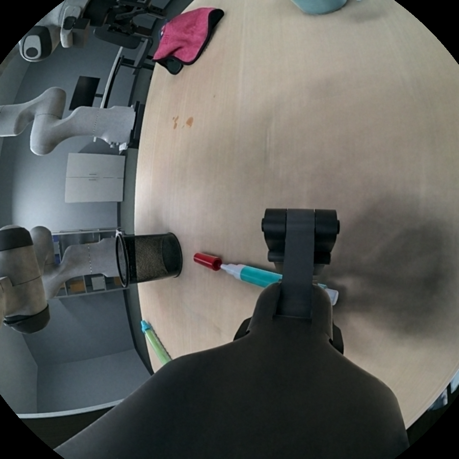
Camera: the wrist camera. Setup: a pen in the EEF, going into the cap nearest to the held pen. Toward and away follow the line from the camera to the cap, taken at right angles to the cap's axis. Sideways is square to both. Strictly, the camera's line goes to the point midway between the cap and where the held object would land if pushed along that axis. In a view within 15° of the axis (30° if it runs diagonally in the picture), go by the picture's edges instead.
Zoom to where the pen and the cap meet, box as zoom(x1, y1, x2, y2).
zoom(170, 210, 270, 310)
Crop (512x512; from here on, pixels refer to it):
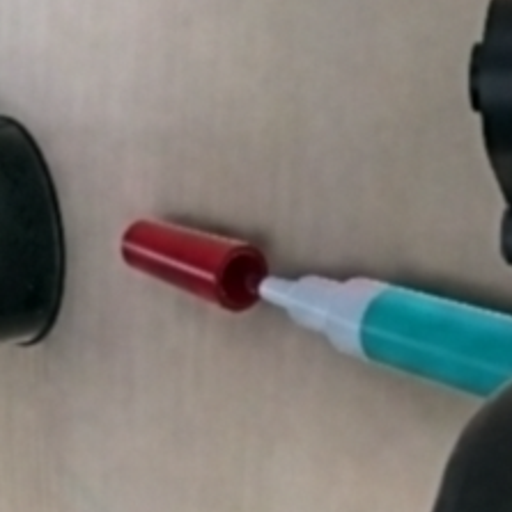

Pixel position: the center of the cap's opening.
(242, 278)

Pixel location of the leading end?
(248, 281)

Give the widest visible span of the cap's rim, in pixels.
52 px

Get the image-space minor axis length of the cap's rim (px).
39 px

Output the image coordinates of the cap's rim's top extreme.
(251, 253)

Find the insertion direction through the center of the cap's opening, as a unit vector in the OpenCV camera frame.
[-0.68, -0.08, 0.73]

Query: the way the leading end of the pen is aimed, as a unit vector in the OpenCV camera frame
[-0.67, -0.07, 0.74]

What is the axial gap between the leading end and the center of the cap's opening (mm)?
4.5 mm

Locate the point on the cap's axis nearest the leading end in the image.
(254, 282)

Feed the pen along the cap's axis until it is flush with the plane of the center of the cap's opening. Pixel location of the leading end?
(236, 277)

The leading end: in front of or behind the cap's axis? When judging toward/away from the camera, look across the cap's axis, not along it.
in front

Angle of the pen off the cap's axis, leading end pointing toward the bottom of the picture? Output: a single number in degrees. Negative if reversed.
0

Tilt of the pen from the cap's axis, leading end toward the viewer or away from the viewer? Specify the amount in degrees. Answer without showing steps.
away, 1°
